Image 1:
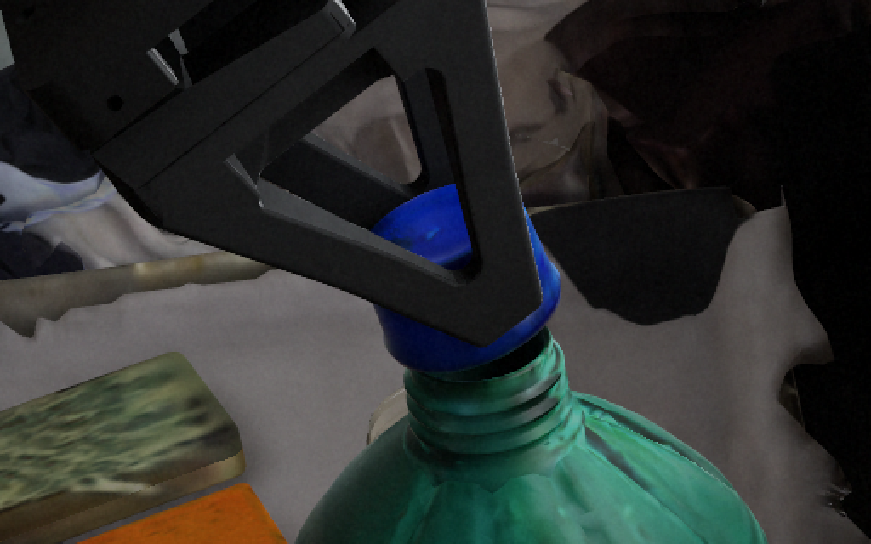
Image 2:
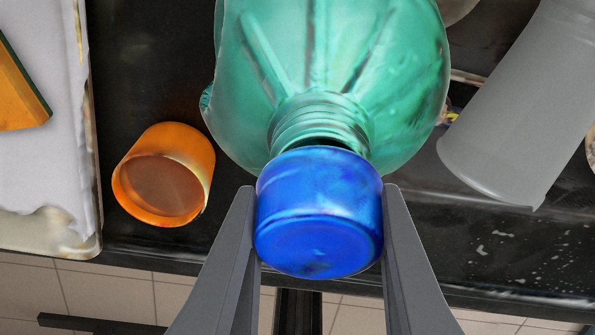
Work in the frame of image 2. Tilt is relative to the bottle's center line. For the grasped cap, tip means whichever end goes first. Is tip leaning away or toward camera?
toward
